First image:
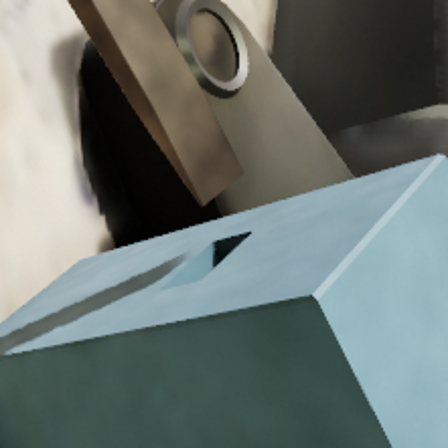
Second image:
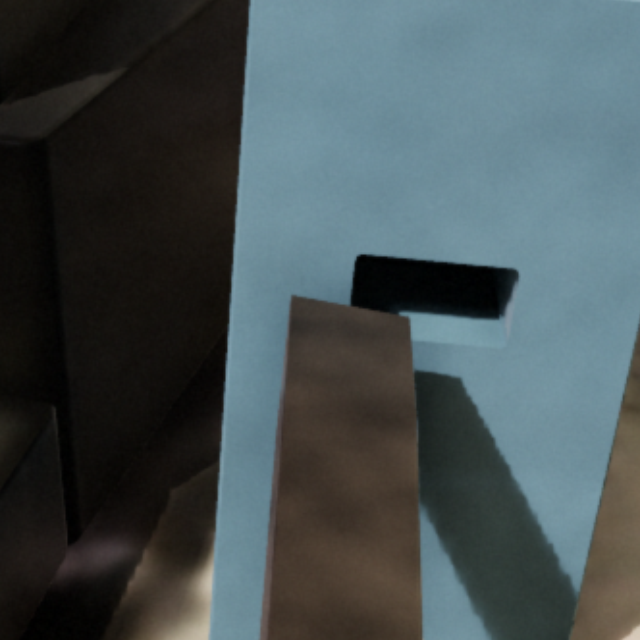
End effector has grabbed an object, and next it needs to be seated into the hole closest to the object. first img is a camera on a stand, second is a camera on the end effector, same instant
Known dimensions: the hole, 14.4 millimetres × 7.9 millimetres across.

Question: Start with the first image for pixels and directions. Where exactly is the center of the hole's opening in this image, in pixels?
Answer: (207, 260)

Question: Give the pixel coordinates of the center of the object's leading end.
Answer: (223, 189)

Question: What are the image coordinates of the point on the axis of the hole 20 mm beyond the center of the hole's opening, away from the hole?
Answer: (139, 133)

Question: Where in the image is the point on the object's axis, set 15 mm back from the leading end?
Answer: (168, 98)

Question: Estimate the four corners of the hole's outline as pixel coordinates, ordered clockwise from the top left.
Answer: (158, 290), (212, 241), (254, 230), (200, 280)

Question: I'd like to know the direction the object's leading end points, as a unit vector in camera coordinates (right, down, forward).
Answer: [0.53, 0.84, 0.14]

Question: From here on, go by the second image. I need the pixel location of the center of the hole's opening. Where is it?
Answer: (432, 302)

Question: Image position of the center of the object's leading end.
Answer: (350, 309)

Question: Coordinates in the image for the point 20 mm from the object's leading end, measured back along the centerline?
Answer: (345, 455)

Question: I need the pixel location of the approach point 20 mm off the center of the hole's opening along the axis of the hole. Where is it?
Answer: (443, 420)

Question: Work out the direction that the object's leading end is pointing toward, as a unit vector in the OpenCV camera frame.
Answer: [0.00, -0.57, 0.82]

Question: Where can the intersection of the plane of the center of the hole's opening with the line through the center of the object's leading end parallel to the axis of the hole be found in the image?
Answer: (350, 272)

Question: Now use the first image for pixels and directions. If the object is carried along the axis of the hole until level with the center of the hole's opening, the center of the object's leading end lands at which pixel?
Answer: (245, 232)

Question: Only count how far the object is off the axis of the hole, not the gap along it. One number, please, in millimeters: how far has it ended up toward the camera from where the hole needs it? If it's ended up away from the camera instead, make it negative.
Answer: -4.2 mm

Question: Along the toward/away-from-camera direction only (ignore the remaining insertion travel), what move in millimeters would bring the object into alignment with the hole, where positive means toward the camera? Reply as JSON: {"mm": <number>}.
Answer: {"mm": 4.2}

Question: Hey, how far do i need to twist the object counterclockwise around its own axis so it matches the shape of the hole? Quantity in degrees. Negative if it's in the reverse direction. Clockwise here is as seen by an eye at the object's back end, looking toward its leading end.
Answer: 6

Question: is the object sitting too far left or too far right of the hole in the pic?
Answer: too far right

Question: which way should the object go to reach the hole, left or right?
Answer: left

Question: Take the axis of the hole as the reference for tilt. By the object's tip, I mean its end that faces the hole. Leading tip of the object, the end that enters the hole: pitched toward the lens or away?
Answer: Toward the lens

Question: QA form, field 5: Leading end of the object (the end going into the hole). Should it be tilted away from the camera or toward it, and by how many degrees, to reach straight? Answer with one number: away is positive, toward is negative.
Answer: 3°

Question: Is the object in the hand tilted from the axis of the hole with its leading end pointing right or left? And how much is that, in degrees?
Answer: 3 deg right

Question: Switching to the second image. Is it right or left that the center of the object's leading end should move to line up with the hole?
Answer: Right

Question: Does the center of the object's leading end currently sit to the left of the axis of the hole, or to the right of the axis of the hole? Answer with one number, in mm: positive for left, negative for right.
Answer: 7.0
